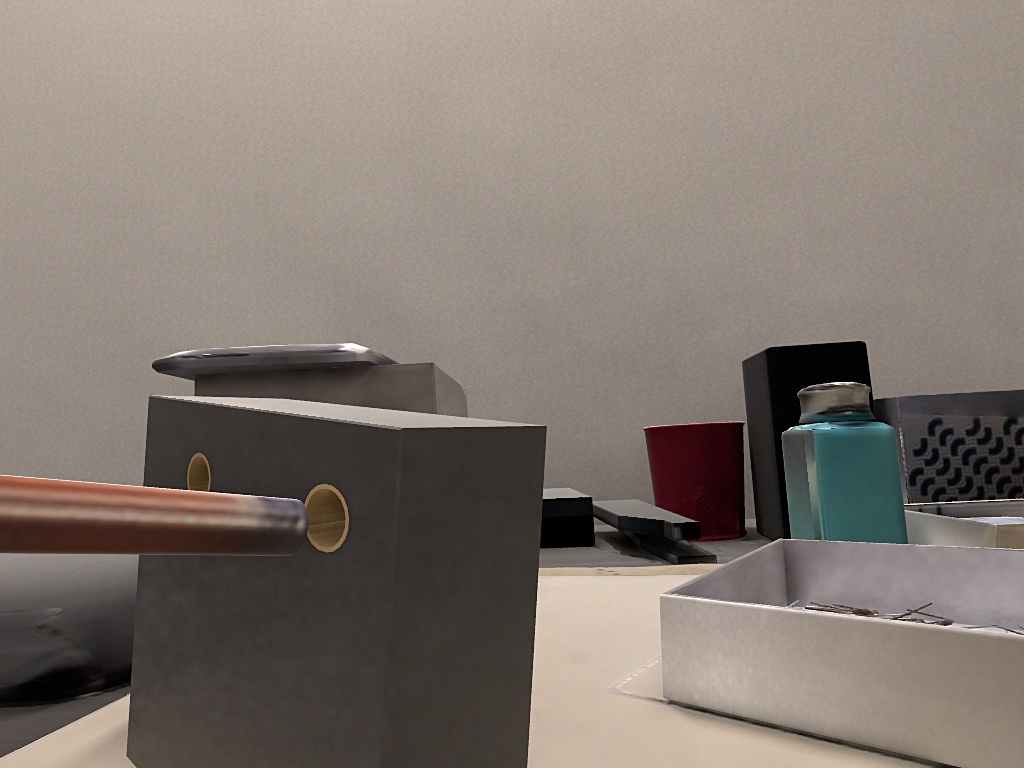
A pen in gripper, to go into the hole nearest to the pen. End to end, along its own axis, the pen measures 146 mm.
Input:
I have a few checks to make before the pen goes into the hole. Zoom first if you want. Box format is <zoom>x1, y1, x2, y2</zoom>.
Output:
<zoom>90, 348, 510, 768</zoom>
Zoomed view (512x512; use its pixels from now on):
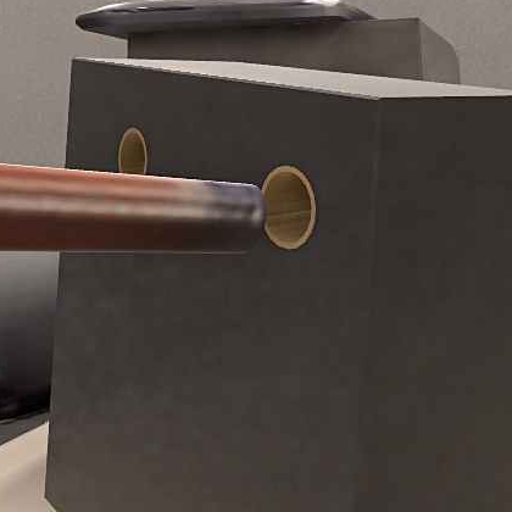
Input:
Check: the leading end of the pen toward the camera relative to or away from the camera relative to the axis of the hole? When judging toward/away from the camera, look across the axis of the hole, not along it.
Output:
Toward
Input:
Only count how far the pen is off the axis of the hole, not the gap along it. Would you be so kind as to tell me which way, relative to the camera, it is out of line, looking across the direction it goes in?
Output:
Toward the camera
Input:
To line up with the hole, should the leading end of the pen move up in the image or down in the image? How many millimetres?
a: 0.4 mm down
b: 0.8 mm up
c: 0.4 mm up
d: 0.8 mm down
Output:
b
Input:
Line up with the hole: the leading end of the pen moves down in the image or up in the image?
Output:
Up
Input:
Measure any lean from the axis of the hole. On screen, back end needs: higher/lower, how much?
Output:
Lower, 10°
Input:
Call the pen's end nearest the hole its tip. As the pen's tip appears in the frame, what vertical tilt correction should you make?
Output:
Tip tilted up
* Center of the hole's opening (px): (286,207)
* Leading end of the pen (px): (246,218)
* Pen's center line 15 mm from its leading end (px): (127,213)
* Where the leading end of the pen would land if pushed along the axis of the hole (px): (300,210)
